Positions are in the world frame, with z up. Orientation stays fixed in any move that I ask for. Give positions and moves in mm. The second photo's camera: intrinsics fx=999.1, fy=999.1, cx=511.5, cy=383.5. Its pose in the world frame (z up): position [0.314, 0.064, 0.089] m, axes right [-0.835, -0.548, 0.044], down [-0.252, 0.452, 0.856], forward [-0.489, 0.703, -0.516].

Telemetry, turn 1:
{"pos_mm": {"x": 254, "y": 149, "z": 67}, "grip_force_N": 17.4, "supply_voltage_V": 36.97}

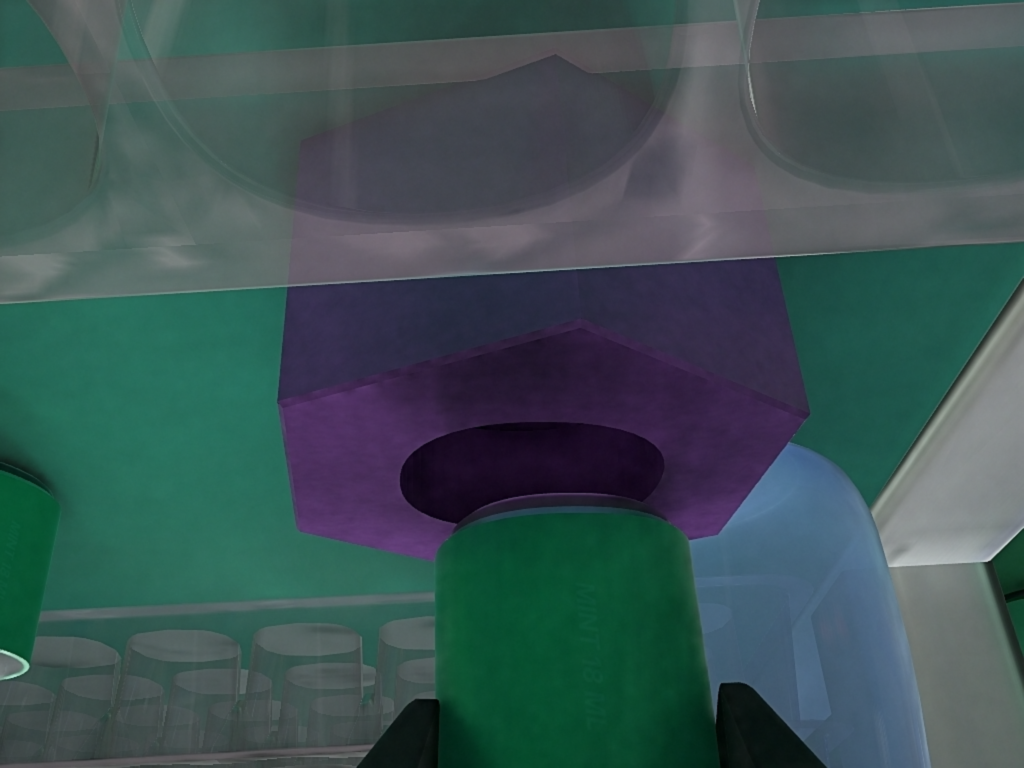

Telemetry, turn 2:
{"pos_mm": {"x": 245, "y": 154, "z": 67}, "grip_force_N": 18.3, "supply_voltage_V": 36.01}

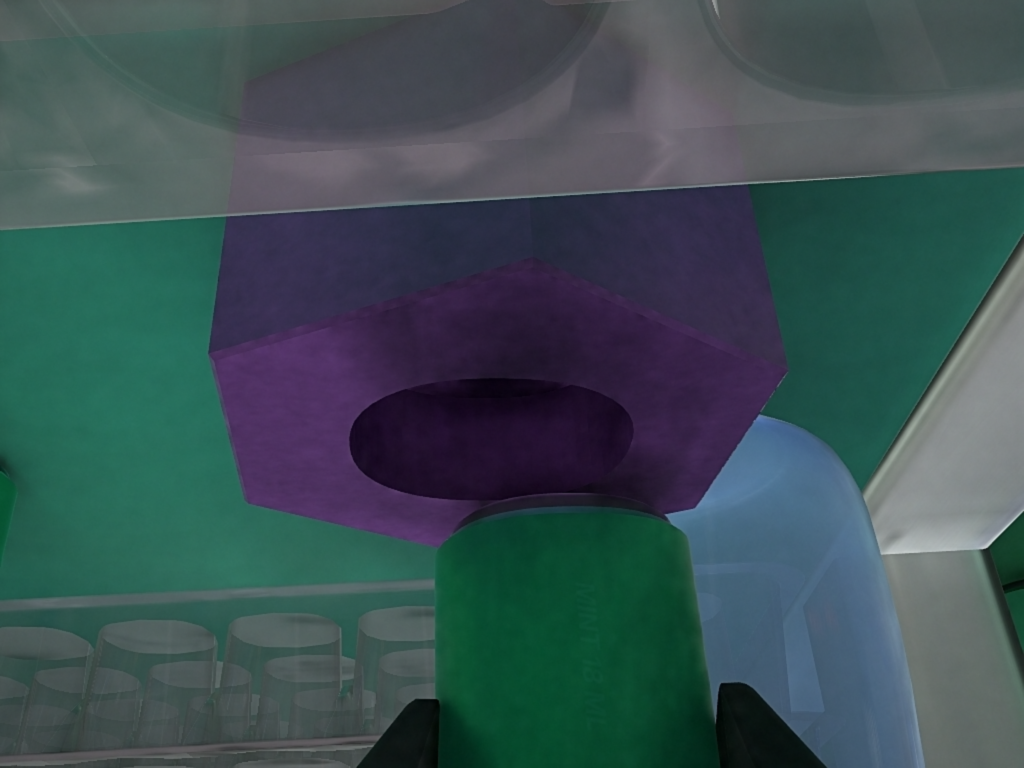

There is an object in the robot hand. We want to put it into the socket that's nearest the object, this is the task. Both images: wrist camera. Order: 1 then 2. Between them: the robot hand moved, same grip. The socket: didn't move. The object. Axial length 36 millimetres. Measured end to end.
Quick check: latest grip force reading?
18.3 N

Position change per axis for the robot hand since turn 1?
{"x": -9, "y": 5, "z": 0}
